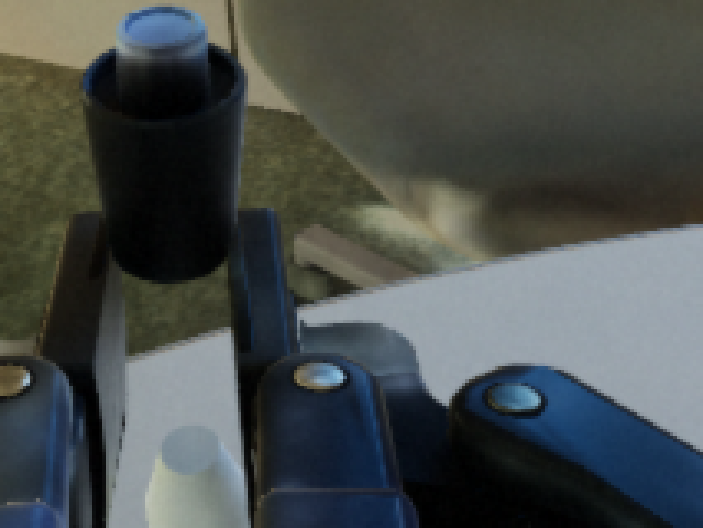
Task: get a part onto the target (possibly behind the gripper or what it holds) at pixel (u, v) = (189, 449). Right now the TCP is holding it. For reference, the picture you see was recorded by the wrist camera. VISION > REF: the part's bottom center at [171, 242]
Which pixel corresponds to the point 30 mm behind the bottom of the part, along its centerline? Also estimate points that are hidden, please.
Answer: [160, 29]
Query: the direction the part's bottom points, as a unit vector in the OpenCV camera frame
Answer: [0.01, 0.88, 0.47]
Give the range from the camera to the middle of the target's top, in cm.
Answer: 17.9 cm
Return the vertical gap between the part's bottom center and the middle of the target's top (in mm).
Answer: 32.9 mm
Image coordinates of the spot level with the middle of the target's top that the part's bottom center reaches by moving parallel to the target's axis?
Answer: [199, 427]
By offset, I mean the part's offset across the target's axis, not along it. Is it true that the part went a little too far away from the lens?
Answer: Yes
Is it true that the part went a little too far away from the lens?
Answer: Yes
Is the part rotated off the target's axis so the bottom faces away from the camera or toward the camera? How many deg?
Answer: toward, 2°
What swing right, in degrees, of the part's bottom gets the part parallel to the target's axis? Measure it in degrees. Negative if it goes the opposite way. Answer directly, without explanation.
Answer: +4
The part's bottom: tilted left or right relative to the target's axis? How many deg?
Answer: left, 4°
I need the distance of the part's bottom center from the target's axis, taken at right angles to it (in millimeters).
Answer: 3.7 mm
